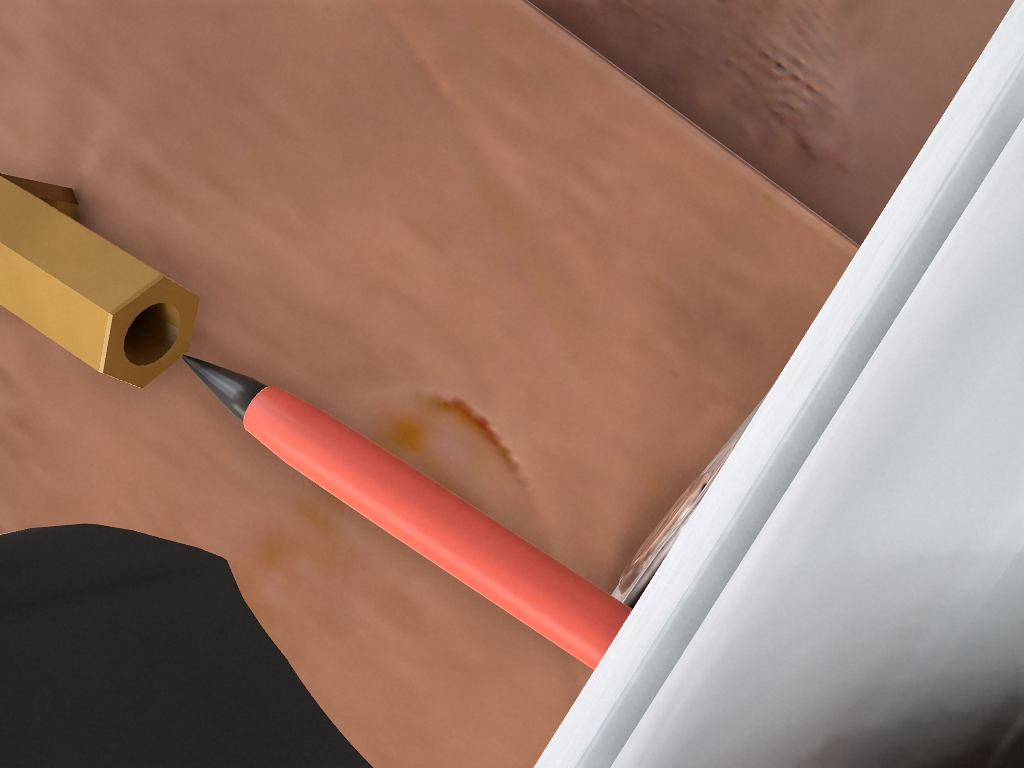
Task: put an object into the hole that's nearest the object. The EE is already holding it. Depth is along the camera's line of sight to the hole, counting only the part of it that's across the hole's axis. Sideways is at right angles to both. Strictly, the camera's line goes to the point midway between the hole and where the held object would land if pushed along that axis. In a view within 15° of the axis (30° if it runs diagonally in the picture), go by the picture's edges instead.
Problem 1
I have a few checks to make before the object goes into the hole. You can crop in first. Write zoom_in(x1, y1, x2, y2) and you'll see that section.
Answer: zoom_in(100, 190, 400, 490)
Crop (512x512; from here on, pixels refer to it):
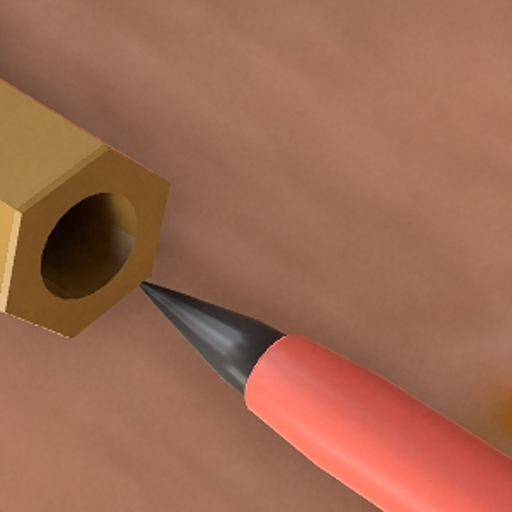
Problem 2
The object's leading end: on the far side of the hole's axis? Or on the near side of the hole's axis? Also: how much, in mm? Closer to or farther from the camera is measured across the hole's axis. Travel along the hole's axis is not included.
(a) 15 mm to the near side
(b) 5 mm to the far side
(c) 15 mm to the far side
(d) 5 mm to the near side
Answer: b
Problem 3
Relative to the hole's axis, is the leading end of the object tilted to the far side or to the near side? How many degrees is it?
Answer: 10° to the near side
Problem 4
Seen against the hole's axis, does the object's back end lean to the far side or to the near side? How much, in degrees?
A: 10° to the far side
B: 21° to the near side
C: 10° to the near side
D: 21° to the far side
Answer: A
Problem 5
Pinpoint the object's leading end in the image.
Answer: (142, 284)
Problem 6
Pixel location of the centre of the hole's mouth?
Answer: (90, 246)
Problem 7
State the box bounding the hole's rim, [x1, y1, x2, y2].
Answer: [41, 192, 136, 299]
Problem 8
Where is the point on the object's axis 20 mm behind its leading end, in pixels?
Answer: (333, 410)
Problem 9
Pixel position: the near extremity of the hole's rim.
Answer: (55, 224)
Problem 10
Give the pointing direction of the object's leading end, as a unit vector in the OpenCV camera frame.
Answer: [-0.84, -0.52, 0.19]
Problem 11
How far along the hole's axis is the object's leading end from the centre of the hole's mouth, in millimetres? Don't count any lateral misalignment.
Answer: 3 mm
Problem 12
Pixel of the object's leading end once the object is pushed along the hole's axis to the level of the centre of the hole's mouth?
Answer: (119, 269)
